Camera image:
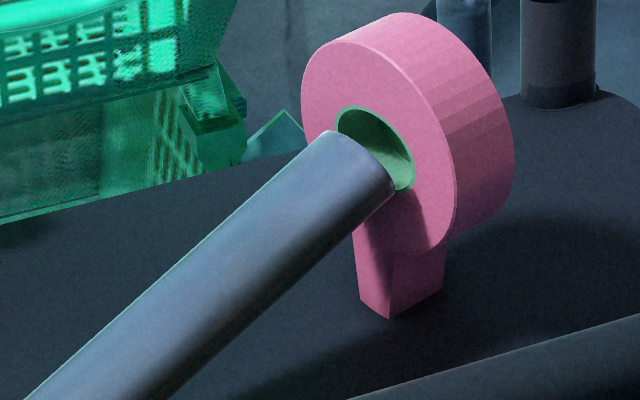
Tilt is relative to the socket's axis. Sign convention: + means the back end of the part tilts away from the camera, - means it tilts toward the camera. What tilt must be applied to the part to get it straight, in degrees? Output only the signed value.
-12.3
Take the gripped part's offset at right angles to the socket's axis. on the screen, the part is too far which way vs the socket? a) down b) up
a
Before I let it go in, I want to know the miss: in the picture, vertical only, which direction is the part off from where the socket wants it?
Down
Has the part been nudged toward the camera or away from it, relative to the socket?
Away from it
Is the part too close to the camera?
No.
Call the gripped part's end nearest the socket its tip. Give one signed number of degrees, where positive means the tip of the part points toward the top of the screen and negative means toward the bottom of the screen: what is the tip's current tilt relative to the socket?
14.0
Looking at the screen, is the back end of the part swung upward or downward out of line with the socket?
downward
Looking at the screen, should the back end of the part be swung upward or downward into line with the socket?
upward
